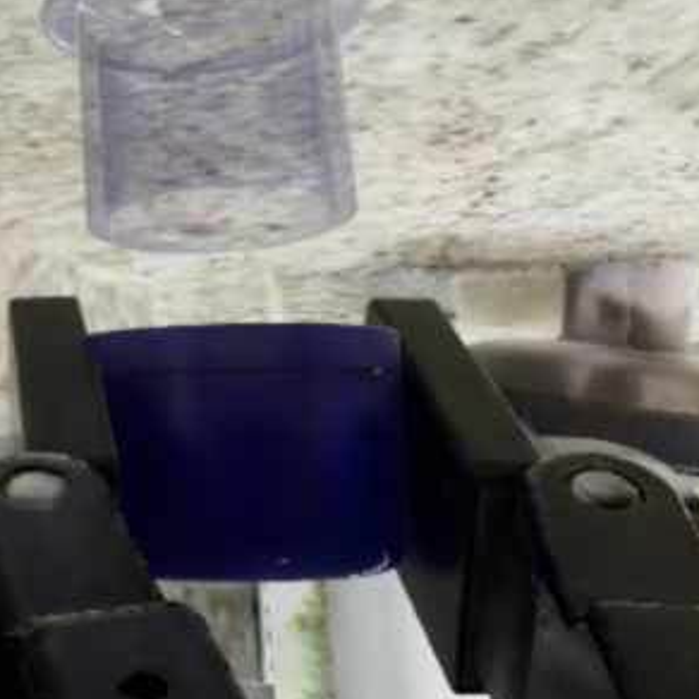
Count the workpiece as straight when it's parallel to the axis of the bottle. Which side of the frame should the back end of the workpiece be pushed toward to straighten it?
Right
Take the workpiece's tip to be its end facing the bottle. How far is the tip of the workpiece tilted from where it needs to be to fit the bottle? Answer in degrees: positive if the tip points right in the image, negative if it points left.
+2°
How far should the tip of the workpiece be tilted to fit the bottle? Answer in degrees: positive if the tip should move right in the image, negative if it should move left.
-2°
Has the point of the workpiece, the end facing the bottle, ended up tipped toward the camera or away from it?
Toward the camera
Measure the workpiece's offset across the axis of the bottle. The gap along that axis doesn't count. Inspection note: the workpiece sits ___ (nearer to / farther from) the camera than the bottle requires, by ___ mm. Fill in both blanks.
Farther from, 10 mm
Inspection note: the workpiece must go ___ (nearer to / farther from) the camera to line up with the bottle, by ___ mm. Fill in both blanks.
Nearer to, 10 mm
